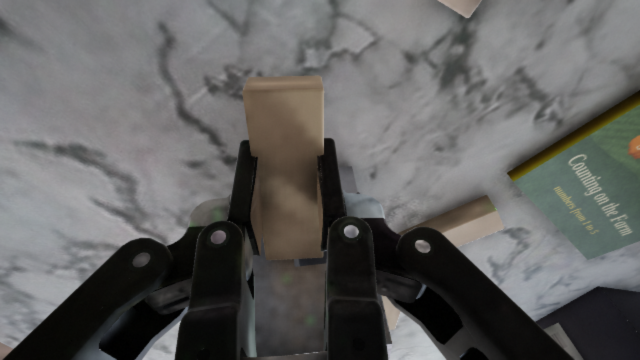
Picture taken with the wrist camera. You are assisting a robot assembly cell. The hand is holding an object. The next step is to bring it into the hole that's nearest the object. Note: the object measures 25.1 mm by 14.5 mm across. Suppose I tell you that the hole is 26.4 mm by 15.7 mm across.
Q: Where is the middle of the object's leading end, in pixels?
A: (294, 247)

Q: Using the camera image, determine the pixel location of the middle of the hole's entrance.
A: (322, 249)

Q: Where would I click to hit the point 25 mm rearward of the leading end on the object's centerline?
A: (292, 204)

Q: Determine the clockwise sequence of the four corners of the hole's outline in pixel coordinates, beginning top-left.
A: (293, 238), (347, 232), (352, 260), (294, 266)

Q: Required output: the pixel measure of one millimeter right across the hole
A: 2.1

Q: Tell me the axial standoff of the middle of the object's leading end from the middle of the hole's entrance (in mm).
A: 4.6

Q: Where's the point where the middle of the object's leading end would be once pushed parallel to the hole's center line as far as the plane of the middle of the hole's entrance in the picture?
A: (296, 253)

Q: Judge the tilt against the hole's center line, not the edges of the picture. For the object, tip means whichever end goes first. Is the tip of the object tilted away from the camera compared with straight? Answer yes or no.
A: no

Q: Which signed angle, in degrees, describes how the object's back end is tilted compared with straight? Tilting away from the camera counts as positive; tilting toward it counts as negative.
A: +8.4°

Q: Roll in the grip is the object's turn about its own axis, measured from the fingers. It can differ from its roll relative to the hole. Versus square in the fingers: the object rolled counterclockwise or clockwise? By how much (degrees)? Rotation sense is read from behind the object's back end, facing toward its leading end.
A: 0.1 degrees clockwise

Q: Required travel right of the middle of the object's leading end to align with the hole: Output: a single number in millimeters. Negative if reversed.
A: 12.1

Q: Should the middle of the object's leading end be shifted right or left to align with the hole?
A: right

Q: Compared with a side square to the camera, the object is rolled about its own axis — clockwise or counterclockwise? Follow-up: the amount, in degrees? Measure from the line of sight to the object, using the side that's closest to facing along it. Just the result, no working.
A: 3.0 degrees clockwise

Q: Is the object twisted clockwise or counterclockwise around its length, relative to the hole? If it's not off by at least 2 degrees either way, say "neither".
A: neither

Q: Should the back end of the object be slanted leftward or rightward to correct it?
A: It should be slanted leftward.

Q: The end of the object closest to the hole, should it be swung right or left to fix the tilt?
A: It should be swung right.

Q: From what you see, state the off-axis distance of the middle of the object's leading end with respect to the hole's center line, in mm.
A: 12.2
